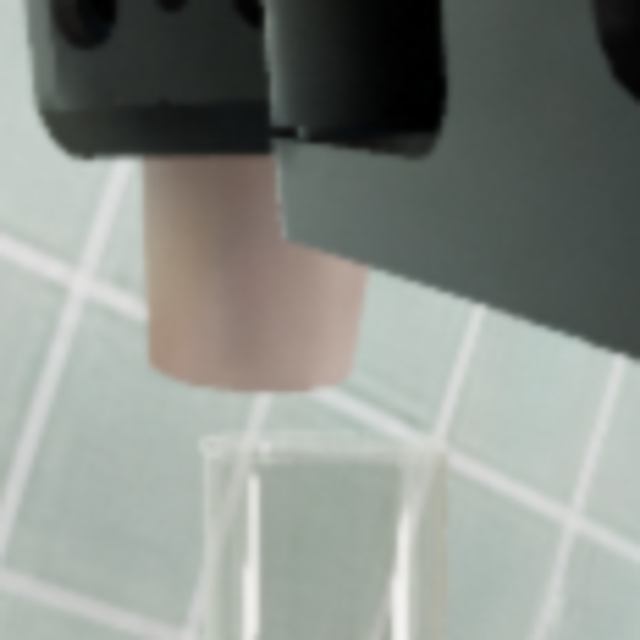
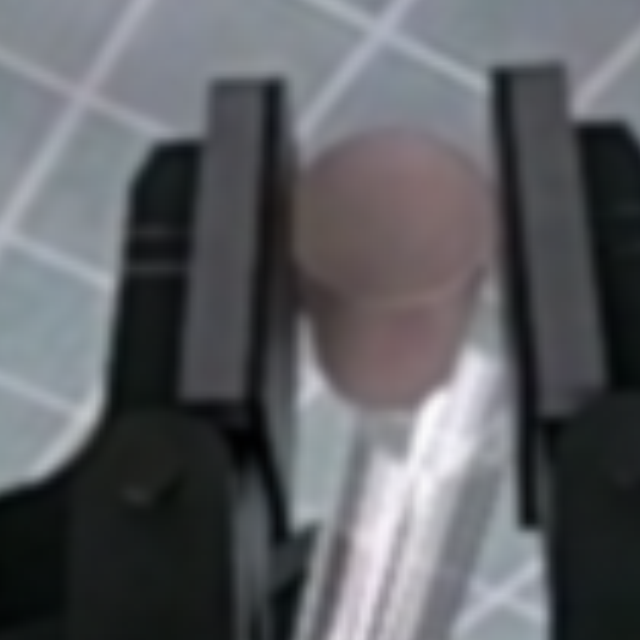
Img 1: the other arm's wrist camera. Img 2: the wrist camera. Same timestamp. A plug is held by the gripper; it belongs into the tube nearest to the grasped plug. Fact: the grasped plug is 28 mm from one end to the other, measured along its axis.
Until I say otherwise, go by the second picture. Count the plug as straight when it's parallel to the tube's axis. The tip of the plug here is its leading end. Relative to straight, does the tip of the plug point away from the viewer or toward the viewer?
away
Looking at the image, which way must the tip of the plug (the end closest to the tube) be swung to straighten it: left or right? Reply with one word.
left
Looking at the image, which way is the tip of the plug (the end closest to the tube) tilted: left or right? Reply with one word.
right
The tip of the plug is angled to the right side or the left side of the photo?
It is angled to the right side.
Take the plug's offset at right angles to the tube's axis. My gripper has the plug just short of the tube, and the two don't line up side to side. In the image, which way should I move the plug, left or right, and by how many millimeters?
Right, 6.6 mm
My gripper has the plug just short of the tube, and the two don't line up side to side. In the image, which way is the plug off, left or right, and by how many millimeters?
Left, 6.6 mm
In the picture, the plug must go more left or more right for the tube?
More right
